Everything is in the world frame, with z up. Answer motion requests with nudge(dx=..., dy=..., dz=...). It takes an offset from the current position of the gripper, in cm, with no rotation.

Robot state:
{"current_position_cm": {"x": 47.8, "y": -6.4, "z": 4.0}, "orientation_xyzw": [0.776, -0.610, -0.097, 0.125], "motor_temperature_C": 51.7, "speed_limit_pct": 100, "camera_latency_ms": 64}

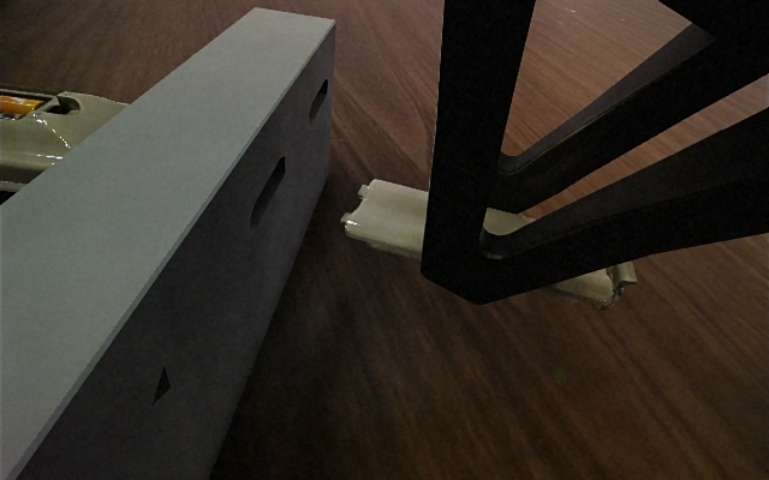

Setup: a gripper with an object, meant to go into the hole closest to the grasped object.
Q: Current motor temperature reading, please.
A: 51.7 C
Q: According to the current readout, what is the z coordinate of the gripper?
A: 4.0 cm
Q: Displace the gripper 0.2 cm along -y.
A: nudge(dx=0.0, dy=-0.2, dz=0.0)
